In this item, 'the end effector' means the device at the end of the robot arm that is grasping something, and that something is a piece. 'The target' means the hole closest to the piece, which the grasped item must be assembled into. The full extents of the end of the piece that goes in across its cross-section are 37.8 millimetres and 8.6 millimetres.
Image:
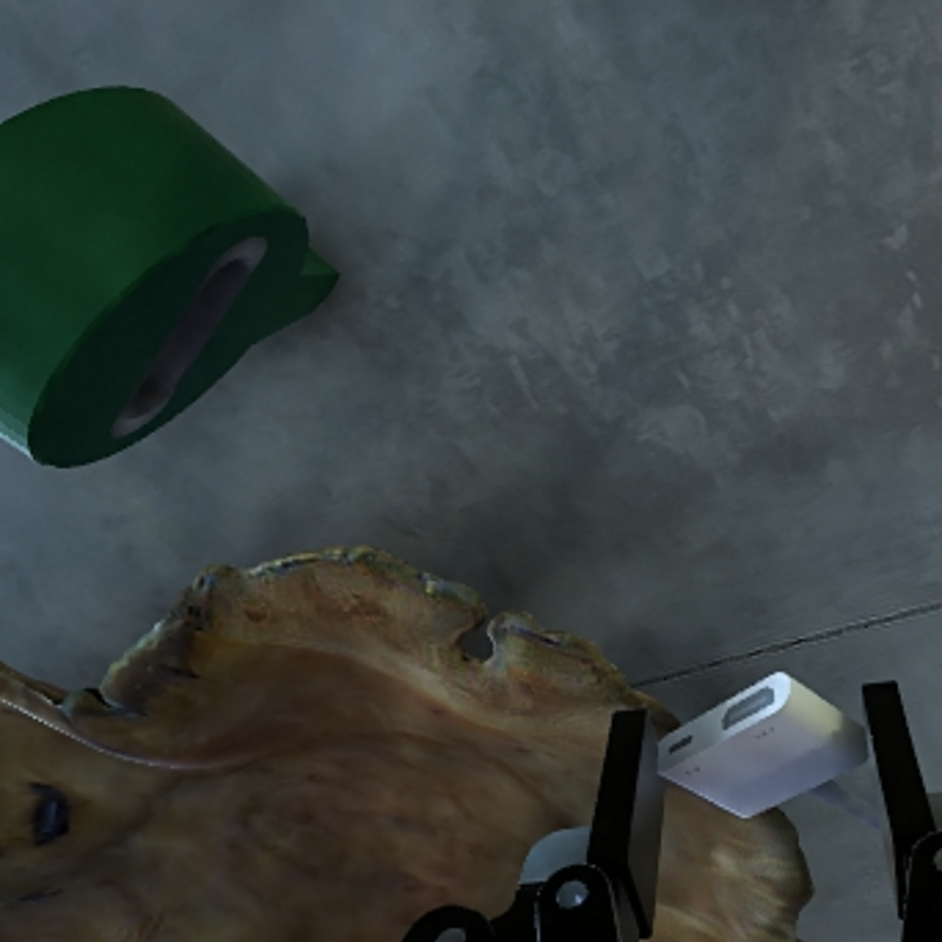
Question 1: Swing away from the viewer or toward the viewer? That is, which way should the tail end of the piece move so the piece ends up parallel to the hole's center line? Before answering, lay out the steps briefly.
If it were straight, the piece would be seen about 115° from end-on
It's seen about 127° from end-on
Its tail end leans 127 - 115 = 12° away from the viewer, so its leading end points toward the viewer
Final answer: Toward
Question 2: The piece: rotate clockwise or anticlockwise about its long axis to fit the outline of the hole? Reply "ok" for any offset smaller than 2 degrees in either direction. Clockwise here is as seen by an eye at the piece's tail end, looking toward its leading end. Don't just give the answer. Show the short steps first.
Across its leading end, its midline runs from [716, 705] to [716, 743]
Matched to the hole, that would run from [713, 707] to [719, 741]
So it's rolled about 10° anticlockwise
Final answer: Clockwise
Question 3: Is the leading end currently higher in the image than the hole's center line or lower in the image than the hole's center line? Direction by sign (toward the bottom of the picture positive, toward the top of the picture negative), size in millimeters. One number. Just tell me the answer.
-5.1
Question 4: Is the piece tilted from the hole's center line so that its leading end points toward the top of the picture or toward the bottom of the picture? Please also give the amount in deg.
7 degrees down
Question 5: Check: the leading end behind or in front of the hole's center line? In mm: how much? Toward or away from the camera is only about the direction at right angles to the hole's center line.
27.9 mm in front
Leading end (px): [716, 724]
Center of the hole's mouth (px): [187, 341]
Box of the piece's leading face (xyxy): [651, 673, 790, 771]
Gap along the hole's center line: 121.3 mm
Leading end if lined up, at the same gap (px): [661, 711]
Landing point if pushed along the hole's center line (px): [159, 280]
